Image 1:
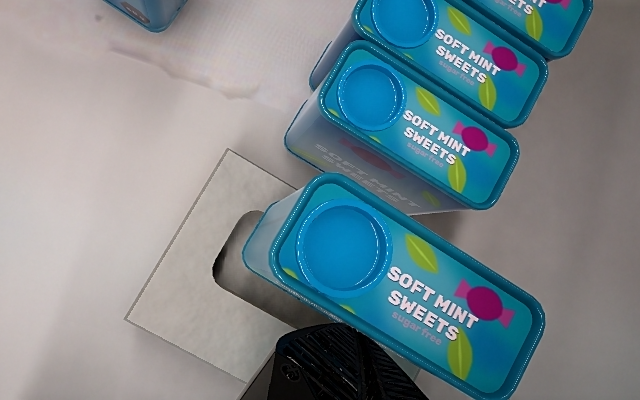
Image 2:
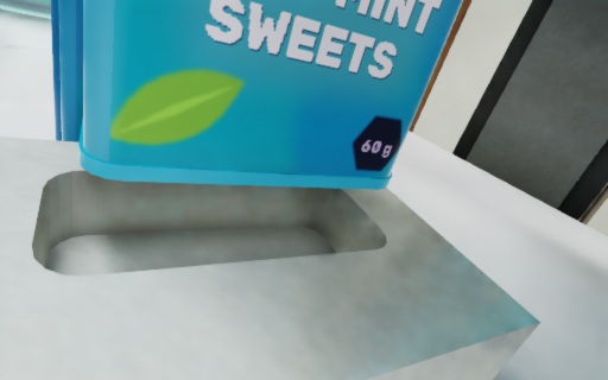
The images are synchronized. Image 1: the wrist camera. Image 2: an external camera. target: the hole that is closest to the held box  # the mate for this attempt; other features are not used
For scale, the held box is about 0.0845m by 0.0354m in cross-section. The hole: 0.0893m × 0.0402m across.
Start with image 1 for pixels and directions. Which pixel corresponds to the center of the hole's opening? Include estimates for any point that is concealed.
(308, 286)
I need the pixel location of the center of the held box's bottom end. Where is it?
(334, 275)
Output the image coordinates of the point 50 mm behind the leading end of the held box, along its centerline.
(365, 281)
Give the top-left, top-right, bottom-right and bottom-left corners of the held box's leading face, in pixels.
(275, 193), (427, 288), (391, 355), (234, 261)
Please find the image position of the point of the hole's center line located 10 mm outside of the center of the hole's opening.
(312, 288)
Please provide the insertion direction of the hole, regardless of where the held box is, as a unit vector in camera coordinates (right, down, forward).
[-0.20, 0.06, 0.98]
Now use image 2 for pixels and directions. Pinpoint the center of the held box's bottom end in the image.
(252, 155)
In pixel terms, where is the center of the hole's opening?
(237, 211)
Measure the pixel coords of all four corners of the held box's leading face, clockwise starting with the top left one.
(84, 115), (342, 143), (399, 190), (75, 179)
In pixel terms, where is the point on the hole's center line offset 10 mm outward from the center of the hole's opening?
(244, 180)
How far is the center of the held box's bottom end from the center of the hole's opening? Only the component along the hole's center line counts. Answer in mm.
13 mm
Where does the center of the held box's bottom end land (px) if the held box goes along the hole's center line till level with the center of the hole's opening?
(243, 192)
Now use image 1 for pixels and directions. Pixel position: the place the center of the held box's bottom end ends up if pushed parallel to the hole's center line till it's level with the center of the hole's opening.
(328, 273)
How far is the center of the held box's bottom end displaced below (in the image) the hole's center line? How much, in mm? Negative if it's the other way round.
-6
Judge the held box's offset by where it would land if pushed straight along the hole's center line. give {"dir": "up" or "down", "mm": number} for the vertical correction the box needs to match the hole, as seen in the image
{"dir": "down", "mm": 6}
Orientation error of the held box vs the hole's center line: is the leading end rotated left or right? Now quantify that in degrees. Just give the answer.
0 degrees
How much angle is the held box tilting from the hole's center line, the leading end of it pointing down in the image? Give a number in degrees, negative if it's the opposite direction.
1
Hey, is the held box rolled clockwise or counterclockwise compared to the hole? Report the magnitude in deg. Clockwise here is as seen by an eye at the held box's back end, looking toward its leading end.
clockwise, 2 degrees
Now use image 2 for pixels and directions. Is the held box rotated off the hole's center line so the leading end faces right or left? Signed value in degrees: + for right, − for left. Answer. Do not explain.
1
